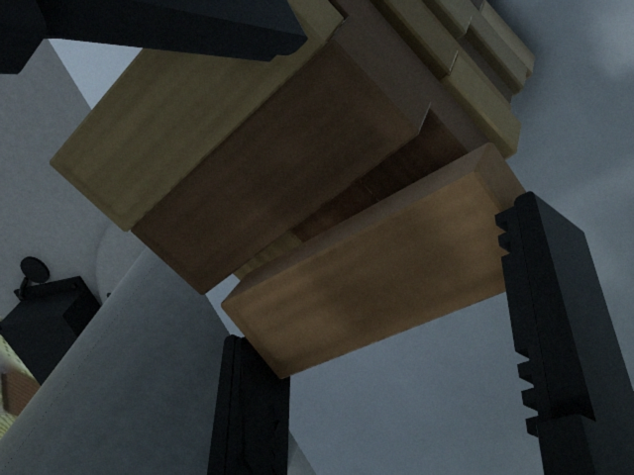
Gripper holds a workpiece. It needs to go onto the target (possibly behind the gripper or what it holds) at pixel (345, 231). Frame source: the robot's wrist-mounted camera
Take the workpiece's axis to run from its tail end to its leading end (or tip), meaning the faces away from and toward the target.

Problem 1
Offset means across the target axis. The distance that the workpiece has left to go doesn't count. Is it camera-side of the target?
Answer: Yes.
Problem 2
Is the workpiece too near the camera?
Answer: Yes
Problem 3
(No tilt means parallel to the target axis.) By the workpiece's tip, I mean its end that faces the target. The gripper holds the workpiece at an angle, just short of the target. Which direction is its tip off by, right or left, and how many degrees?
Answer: Right, 6 degrees
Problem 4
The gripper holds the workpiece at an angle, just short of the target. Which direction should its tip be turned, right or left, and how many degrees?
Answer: Left, 6 degrees
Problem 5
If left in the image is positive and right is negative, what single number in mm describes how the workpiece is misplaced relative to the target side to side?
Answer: -9.4 mm
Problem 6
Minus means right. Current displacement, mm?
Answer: -9.4 mm
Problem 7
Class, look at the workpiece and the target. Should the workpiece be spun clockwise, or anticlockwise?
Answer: anticlockwise
